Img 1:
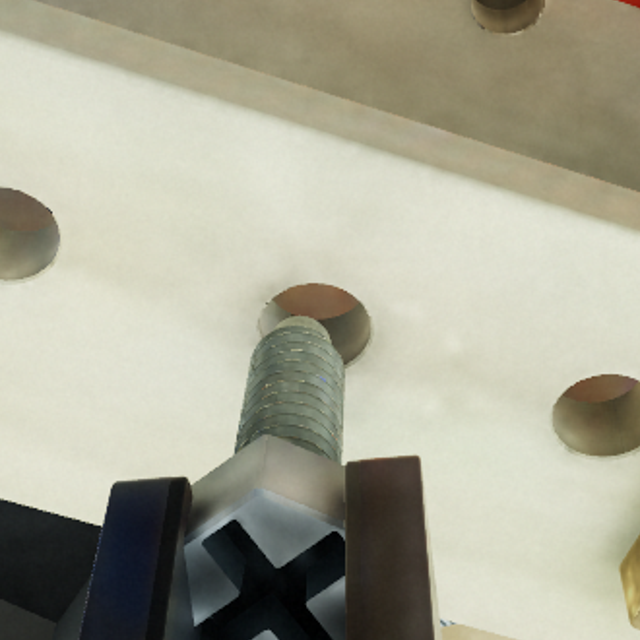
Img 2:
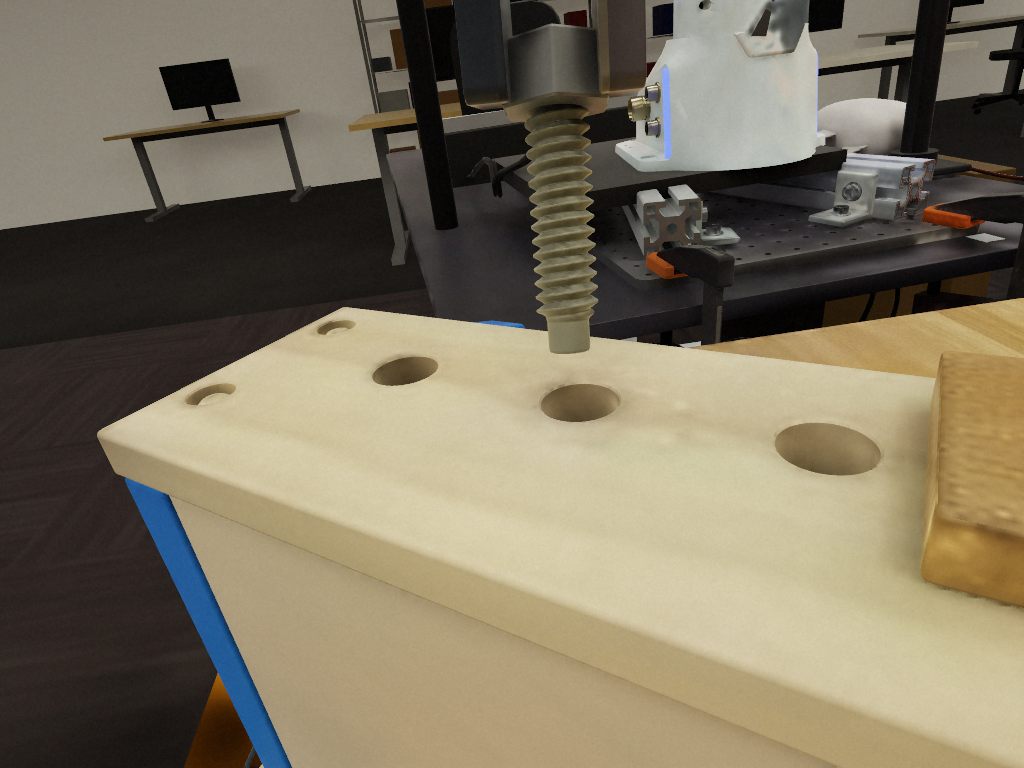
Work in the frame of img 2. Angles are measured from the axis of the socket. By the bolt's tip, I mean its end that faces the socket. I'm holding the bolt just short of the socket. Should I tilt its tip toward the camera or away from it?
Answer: Away from the camera.

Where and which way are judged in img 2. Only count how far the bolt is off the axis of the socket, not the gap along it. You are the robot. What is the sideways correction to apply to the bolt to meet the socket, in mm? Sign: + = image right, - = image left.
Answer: +1.0 mm

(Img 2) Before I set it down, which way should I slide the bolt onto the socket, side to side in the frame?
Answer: Right

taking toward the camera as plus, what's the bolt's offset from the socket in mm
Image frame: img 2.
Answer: -4.7 mm

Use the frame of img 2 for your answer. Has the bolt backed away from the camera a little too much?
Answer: Yes
